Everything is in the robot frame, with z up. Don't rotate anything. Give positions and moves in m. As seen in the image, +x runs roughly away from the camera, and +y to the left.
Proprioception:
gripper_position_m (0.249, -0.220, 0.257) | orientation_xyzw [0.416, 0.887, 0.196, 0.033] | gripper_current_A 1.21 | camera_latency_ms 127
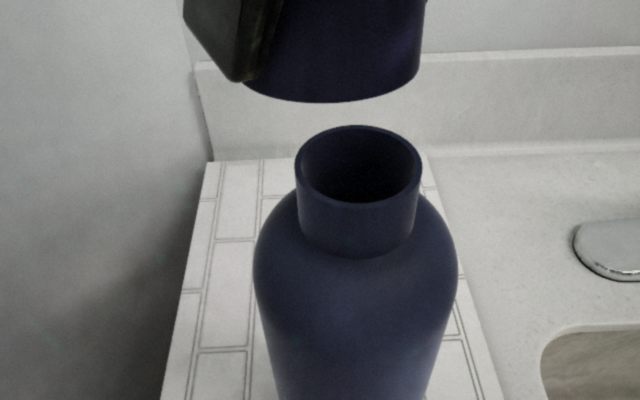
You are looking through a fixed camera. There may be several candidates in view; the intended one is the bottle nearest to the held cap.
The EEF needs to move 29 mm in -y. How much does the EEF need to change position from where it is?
(0.000, -0.029, 0.000)
